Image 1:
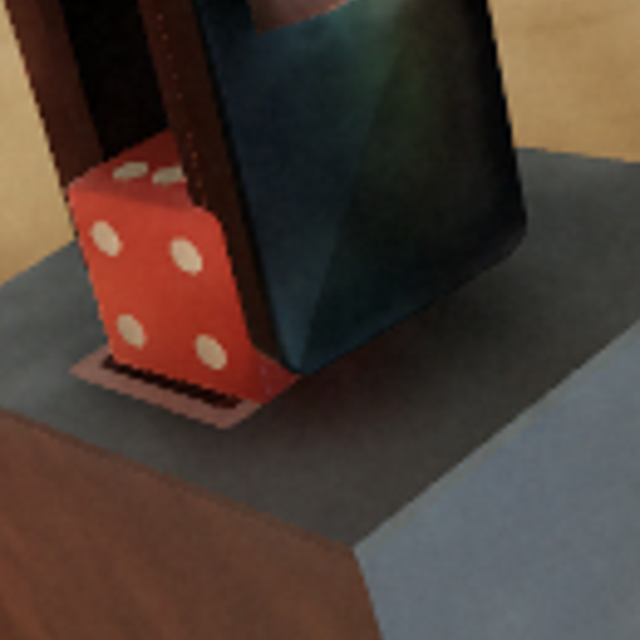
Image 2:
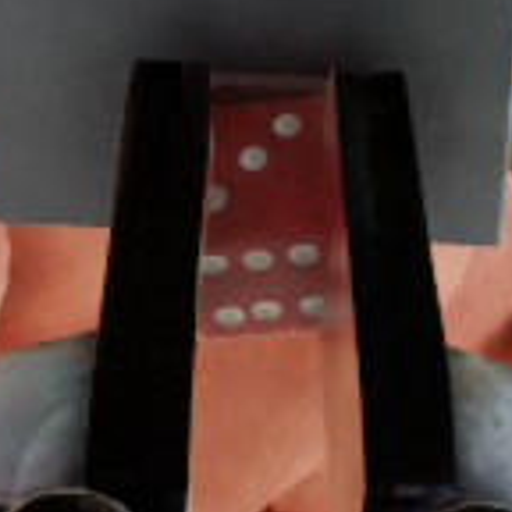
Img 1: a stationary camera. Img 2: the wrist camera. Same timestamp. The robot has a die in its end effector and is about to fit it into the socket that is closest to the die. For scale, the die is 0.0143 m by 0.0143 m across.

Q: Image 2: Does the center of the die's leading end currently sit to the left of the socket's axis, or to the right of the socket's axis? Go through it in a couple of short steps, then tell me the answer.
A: Leading end at (261, 151), socket at (235, 138)
Gap along the axis ≈ 0.9 mm
Pushed straight in, it lands at (262, 143)
Its miss has a component of 27.5 px to the right
Scale that way ≈ 10.39 px/mm
Offset = 27.5 / 10.39 = 2.6 mm
Final answer: Right

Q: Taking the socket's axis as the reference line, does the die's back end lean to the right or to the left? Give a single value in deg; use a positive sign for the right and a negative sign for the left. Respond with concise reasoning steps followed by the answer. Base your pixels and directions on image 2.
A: Leading end at (261, 151)
10 mm back along its center line: (263, 244)
If it were straight, that would be at (254, 245)
The difference has a component of 8.8 px to the right
At about 11.14 px/mm, that's 8.8 / 11.14 = 0.8 mm
Its back end leans asin(0.8 / 10) = 5° that way, so its leading end points to the left
Final answer: 5

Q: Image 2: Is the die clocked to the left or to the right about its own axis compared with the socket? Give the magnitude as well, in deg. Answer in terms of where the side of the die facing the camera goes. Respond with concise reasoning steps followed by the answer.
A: Across its leading end, its midline runs from (188, 159) to (335, 143)
Matched to the socket, that would run from (187, 153) to (336, 149)
So it's rolled about 7° to the left
Final answer: Left, 7°
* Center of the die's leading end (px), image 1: (250, 333)
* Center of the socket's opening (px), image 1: (235, 334)
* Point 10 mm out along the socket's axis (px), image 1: (194, 211)
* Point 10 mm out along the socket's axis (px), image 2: (226, 231)
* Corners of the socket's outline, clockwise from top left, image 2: (153, 82), (312, 88), (313, 192), (162, 185)
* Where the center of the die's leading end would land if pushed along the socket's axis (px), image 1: (254, 345)

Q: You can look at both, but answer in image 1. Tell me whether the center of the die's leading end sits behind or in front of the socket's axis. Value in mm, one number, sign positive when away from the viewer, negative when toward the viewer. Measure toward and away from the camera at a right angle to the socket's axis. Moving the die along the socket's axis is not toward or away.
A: -2.4

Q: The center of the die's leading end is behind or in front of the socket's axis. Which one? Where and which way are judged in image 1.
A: In front
